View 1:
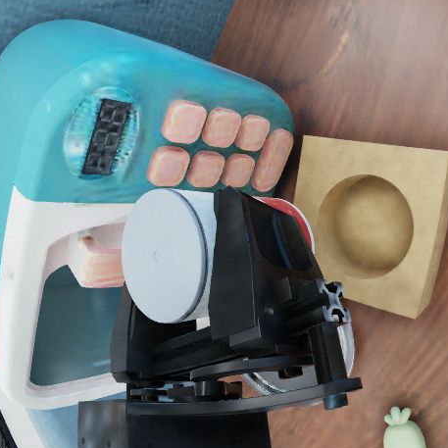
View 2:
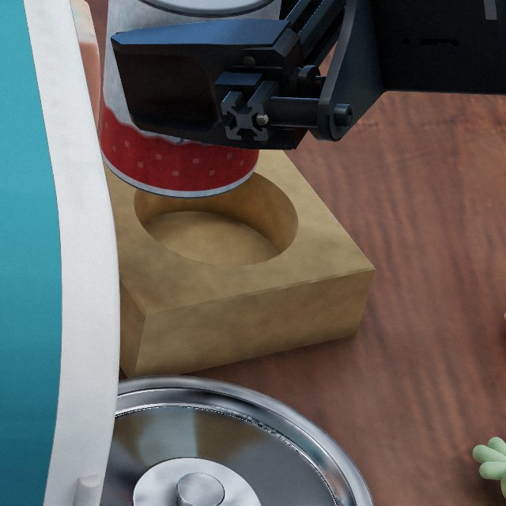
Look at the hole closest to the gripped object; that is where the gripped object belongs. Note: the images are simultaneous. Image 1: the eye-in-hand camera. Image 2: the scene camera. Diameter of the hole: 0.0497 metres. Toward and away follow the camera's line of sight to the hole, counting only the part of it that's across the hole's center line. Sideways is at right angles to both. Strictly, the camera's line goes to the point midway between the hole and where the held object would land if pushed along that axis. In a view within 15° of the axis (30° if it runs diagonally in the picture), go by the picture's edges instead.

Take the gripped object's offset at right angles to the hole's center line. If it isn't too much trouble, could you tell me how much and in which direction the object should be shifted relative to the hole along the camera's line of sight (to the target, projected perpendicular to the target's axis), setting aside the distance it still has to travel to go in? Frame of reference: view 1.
27 mm toward the camera

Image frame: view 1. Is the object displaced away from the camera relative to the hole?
Yes

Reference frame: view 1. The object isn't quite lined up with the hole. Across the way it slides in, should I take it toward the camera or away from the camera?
toward

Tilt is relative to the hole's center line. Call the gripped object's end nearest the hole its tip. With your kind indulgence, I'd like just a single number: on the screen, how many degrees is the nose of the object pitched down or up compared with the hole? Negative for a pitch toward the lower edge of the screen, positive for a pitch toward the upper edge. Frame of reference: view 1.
-4°

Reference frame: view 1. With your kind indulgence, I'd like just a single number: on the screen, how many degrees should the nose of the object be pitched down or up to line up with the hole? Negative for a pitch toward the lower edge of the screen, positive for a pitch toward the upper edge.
+4°

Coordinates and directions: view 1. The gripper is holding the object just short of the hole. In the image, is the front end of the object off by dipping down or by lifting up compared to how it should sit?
down
